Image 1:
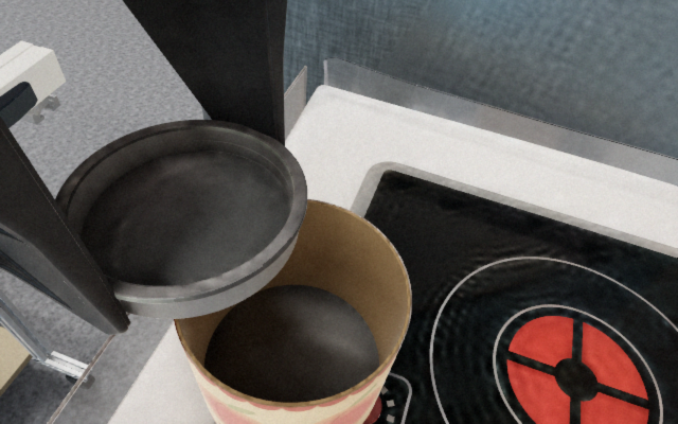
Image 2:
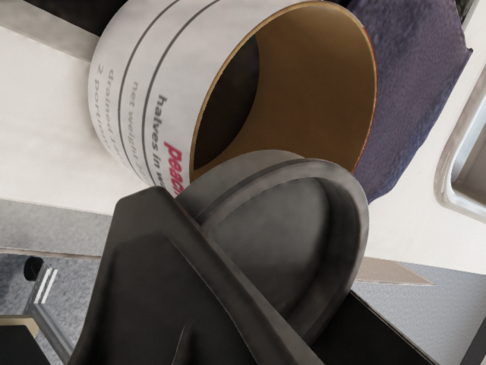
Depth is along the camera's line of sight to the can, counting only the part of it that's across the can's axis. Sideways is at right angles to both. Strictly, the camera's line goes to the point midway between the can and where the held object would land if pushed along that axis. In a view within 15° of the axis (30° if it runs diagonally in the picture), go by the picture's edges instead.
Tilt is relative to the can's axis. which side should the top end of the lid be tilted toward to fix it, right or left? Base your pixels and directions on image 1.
right

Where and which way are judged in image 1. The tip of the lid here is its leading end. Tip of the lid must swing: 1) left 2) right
1

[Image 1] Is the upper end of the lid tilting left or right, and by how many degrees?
Left, 2 degrees

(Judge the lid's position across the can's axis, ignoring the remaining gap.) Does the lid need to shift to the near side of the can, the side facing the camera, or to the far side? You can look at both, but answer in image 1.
near

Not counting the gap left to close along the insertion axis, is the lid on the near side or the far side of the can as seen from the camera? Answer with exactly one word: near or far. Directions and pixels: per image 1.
far

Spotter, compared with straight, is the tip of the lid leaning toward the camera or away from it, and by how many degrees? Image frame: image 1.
Toward the camera, 4°

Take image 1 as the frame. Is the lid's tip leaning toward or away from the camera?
It's leaning toward the camera.

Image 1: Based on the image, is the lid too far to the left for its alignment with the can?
Yes
